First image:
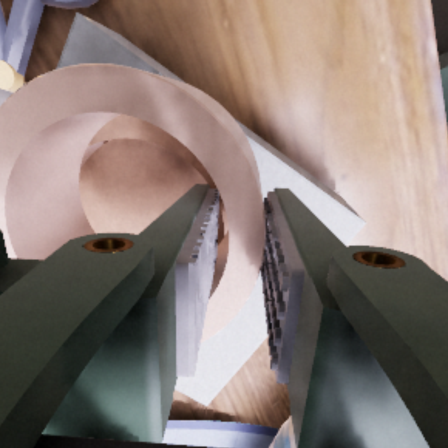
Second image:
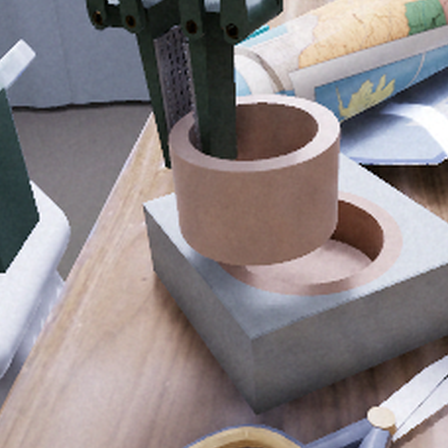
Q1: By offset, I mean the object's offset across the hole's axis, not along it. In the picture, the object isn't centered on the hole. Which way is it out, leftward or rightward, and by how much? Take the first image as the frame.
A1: Rightward, 16 mm

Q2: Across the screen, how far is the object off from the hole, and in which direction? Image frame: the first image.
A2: 16 mm to the right

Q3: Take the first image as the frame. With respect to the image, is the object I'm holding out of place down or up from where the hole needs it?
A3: up

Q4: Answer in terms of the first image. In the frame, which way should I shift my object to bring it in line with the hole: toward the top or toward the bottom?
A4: bottom
